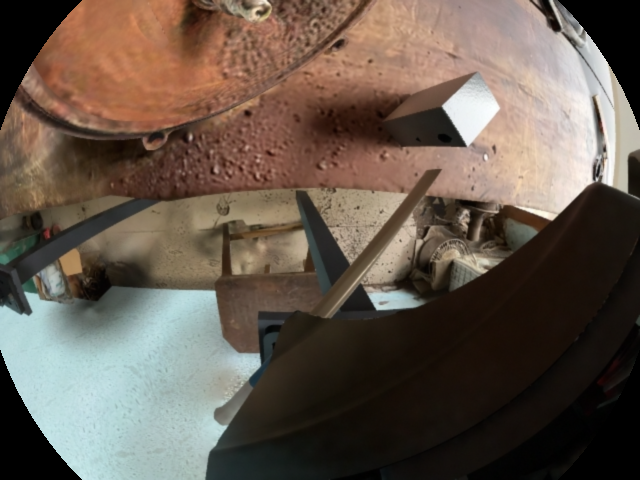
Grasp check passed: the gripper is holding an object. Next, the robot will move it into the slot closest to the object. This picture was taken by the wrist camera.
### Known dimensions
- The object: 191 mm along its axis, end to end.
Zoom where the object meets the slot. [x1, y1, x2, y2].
[350, 90, 470, 210]
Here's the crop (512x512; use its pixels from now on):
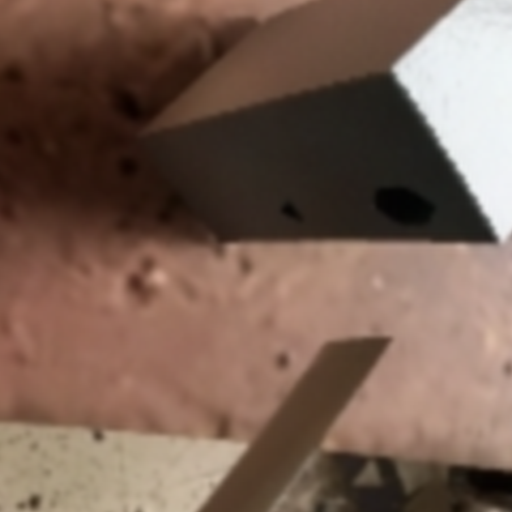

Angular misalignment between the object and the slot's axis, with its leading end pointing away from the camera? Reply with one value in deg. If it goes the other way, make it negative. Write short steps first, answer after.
If it were straight, the object would be seen about 67° from end-on
It's seen about 56° from end-on
Its rear end leans 67 - 56 = 11° closer to the camera, so its leading end points farther from the camera
Answer: 11

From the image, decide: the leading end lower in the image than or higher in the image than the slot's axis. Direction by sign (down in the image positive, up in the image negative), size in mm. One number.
7.6

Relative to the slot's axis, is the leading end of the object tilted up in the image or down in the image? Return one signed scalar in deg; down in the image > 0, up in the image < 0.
-6
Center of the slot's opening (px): (402, 206)
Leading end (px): (358, 339)
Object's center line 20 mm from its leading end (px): (281, 449)
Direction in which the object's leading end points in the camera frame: [0.64, -0.77, 0.06]
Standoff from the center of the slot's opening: 18.4 mm
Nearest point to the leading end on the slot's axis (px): (320, 292)
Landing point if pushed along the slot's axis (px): (438, 252)
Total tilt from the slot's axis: 13°
